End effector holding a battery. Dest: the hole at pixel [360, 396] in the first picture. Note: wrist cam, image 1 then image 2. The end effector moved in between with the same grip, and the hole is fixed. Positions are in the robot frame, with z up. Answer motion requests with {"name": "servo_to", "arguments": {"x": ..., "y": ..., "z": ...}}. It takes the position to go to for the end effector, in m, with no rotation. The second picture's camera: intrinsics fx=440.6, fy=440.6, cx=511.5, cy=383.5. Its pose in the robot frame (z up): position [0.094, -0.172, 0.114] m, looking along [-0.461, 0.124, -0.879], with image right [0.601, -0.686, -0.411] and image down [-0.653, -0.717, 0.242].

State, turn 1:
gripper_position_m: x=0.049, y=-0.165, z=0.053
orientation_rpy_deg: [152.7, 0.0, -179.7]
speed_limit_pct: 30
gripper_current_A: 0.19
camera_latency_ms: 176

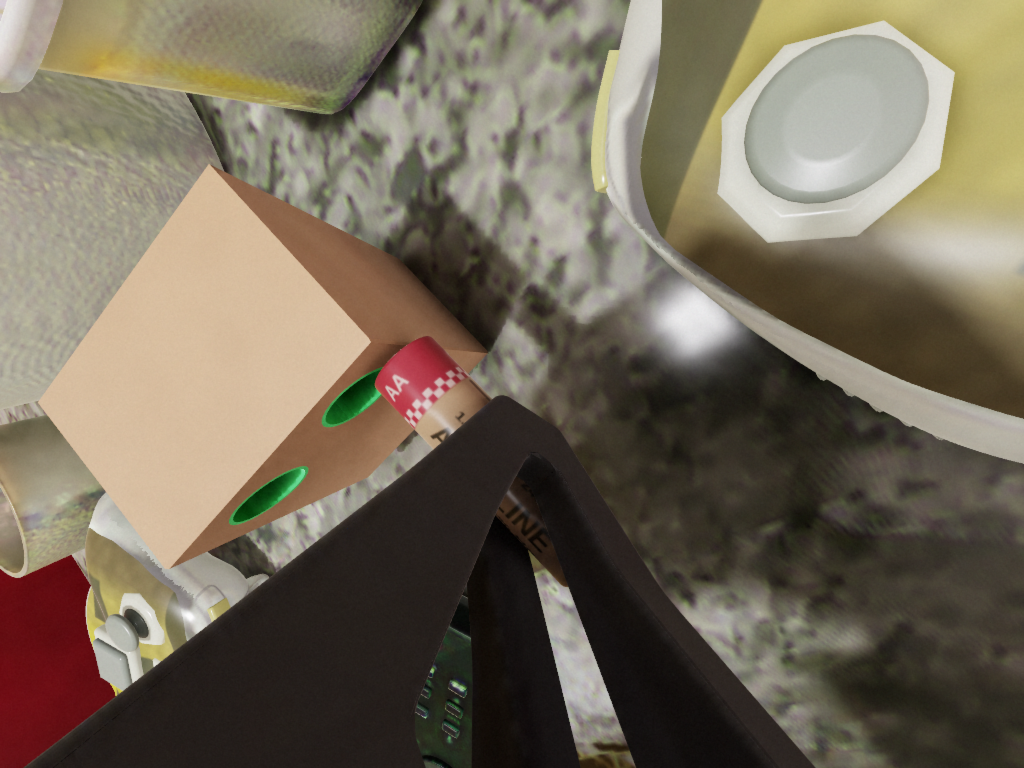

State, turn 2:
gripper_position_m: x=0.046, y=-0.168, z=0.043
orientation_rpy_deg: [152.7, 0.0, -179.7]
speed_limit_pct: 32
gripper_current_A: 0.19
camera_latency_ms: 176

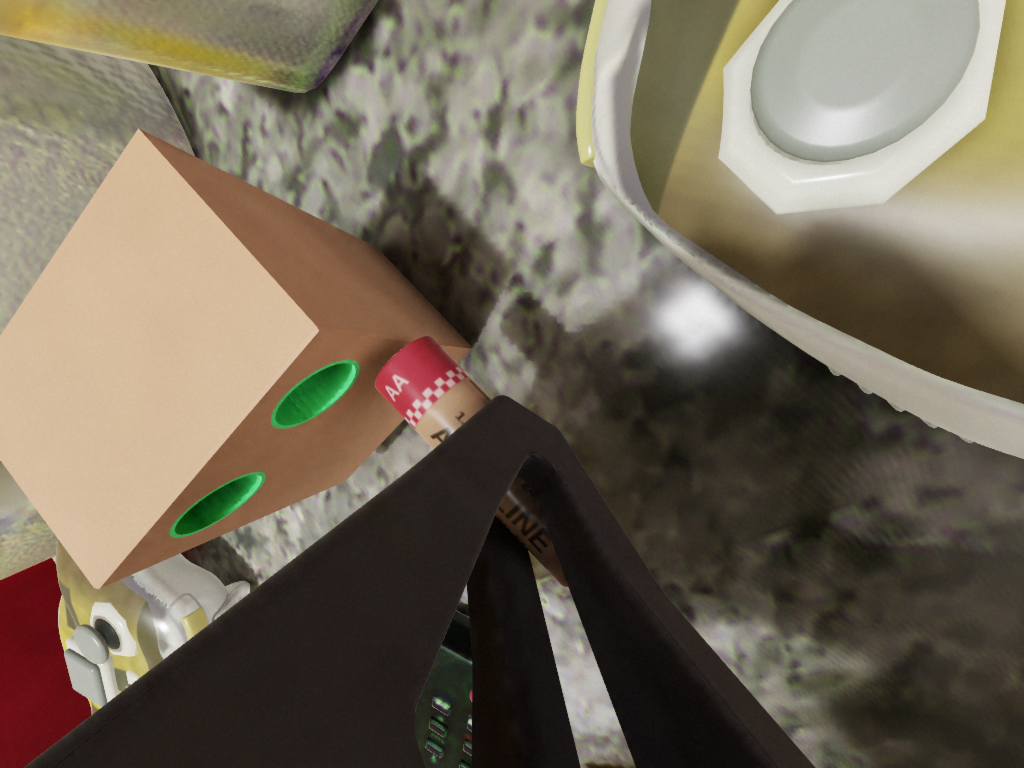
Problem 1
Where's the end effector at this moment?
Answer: x=0.046, y=-0.168, z=0.043

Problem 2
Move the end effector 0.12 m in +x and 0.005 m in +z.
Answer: {"name": "servo_to", "arguments": {"x": 0.166, "y": -0.168, "z": 0.048}}
